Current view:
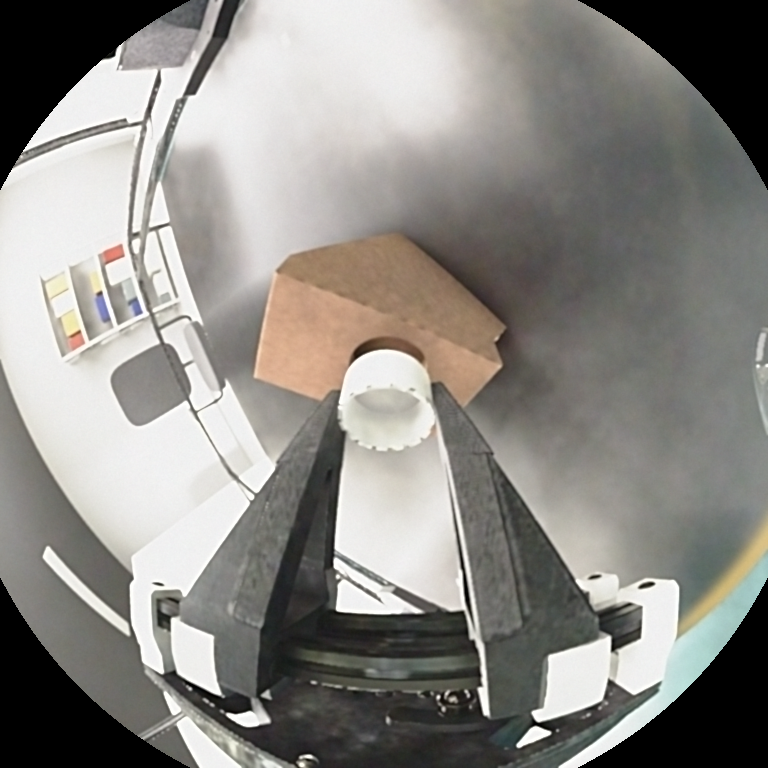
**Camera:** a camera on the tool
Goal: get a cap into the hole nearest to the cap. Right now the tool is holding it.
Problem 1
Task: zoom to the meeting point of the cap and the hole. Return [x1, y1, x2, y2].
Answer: [310, 280, 500, 470]
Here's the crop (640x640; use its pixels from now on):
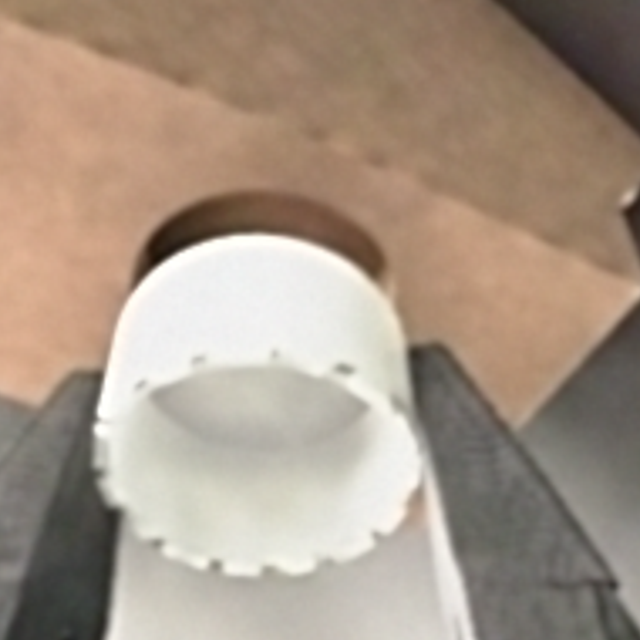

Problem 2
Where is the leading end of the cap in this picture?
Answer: [262, 348]

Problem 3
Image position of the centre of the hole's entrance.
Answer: [262, 297]

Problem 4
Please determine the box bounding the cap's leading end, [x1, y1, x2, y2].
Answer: [123, 233, 401, 445]

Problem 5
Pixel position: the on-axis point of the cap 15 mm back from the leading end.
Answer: [257, 451]

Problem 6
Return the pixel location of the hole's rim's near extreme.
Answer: [269, 189]

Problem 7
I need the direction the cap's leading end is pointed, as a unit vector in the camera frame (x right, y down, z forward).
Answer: [0.04, -0.65, 0.76]

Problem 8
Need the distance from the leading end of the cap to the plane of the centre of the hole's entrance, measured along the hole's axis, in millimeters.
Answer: 12.6 mm

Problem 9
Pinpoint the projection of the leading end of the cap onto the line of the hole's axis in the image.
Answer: [256, 373]

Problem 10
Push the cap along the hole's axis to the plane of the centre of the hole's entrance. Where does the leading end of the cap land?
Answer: [267, 273]

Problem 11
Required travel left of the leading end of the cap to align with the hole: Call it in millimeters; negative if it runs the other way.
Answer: +0.4

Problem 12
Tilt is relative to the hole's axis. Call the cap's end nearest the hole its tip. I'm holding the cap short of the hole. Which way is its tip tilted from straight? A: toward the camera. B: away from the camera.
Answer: B

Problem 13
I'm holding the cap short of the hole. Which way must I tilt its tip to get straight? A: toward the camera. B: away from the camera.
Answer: A

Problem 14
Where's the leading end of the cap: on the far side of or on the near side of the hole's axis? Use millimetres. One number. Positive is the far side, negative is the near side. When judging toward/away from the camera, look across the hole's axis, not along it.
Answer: -3.8

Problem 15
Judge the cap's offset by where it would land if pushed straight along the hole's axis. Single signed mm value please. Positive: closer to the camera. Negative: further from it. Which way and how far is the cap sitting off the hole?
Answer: 3.8

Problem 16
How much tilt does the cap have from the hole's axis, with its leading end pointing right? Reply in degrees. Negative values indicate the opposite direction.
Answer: -0.6
